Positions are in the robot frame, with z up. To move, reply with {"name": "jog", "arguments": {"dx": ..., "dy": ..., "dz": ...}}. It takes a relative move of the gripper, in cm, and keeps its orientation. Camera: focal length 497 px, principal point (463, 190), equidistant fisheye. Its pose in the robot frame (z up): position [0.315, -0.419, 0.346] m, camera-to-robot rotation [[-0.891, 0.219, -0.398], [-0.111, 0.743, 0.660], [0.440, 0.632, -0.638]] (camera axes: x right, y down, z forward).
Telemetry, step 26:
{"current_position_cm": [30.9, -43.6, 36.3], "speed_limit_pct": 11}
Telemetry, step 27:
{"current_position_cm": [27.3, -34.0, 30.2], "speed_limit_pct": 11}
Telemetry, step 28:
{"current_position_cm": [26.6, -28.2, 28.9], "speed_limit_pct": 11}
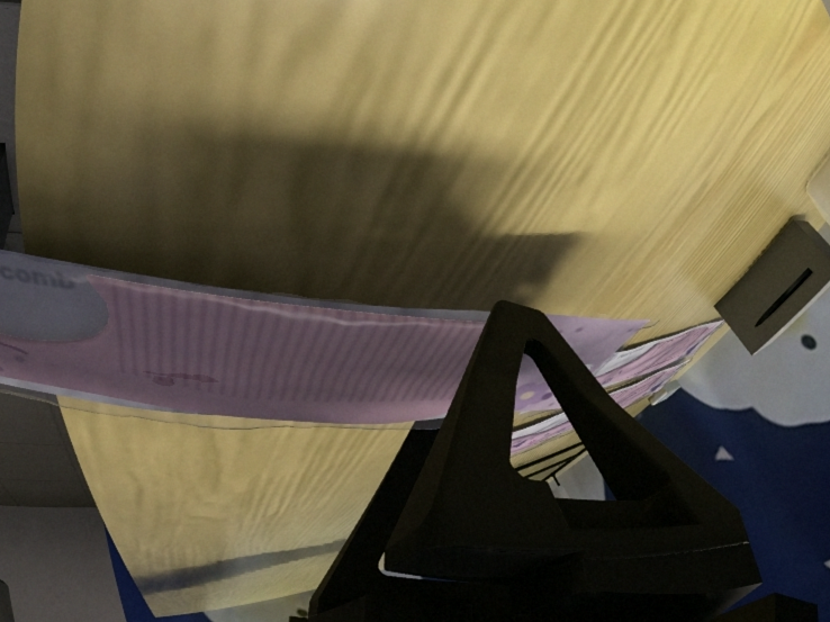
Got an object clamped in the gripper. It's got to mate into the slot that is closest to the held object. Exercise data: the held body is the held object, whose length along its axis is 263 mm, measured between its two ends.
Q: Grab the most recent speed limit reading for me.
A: 11%
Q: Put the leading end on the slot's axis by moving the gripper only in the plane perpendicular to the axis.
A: {"name": "jog", "arguments": {"dx": 0.0, "dy": 0.0, "dz": 0.0}}
